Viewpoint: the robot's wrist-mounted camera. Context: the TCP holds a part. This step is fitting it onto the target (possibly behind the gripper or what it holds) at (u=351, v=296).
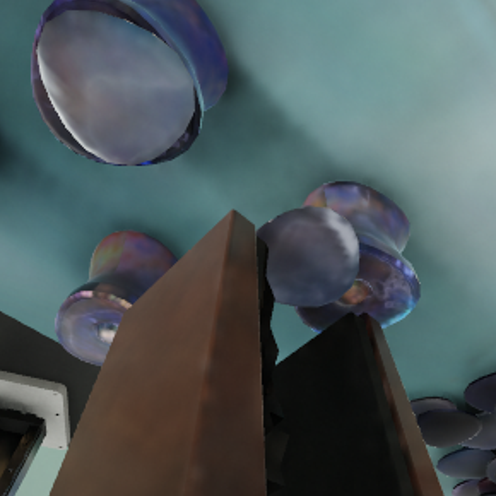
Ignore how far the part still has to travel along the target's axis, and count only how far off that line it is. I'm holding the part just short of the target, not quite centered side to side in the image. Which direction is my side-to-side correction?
Rightward.
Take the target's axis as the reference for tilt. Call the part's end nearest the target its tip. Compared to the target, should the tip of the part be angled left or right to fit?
Right.
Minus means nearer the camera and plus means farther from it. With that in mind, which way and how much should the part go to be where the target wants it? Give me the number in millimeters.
+10.2 mm
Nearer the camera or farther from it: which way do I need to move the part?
Farther from it.
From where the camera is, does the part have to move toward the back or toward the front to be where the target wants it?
back
